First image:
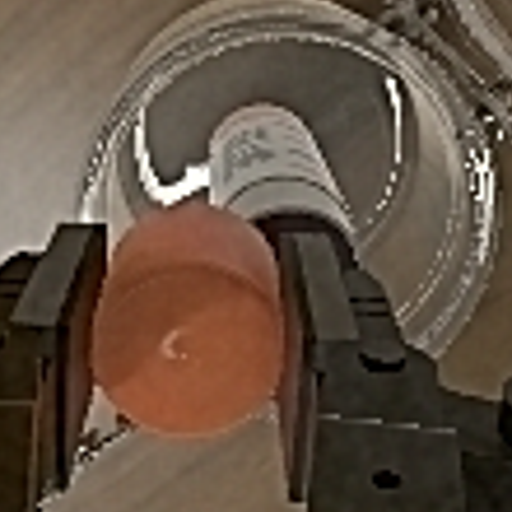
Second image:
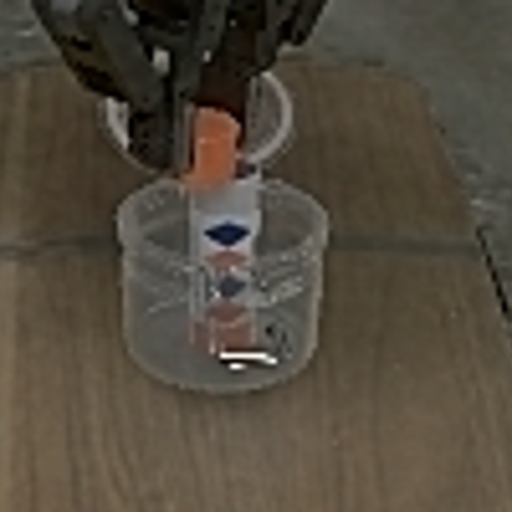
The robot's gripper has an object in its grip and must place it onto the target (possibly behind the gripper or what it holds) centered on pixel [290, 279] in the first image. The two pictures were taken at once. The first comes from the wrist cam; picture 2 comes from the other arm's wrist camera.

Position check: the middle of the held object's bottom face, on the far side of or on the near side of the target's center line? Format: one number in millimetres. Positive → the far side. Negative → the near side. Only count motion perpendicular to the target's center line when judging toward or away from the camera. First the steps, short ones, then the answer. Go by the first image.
The first image: leading end at (193, 283), target at (290, 279)
The second image: leading end at (196, 170), target at (225, 167)
Let g be the gap along the axis, d the offset away from the first image's camera, and s the offset to the right in the first image
s ≈ -15.6 mm
In the first image it looks -2.8 mm out along the axis: 0.33 g + 0.94 d + 0.13 s = -2.8
In the second image it looks -1.5 mm out along the axis: 0.87 g - 0.25 d + 0.43 s = -1.5
Solving: g = 5.2 mm, d = -2.7 mm
Final answer: -2.7

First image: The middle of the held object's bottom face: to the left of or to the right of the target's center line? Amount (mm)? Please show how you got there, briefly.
Leading end at (193, 283), target at (290, 279)
Gap along the axis ≈ 5.3 mm
Pushed straight on, it lands at (193, 273)
Its miss has a component of 95.8 px left
Scale that way ≈ 6.14 px/mm
Offset = 95.8 / 6.14 = 15.6 mm
Final answer: 15.6 mm left

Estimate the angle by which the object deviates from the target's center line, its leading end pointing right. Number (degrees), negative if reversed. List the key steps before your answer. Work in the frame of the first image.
Leading end at (193, 283)
20 mm back along its center line: (188, 339)
If it were straight, that would be at (191, 330)
The difference has a component of 3.6 px left
At about 7.18 px/mm, that's 3.6 / 7.18 = 0.5 mm
Its rear end leans asin(0.5 / 20) = 1° that way, so its leading end points right
Final answer: 1

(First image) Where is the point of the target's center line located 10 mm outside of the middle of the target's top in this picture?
(295, 300)

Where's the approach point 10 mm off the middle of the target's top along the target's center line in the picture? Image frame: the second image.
(225, 148)

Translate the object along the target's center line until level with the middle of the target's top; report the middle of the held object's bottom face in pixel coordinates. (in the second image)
(196, 181)

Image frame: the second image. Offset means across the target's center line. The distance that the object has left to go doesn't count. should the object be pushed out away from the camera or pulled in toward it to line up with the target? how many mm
pushed out away from the camera, 12.1 mm

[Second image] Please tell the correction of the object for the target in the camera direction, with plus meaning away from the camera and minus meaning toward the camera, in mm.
+12.1 mm

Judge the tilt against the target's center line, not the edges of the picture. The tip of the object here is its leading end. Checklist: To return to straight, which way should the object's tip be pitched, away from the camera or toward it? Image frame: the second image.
The tip should be pitched 3° toward the camera.

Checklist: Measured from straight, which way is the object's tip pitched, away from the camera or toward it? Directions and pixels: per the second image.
The tip is pitched 3° away from the camera.
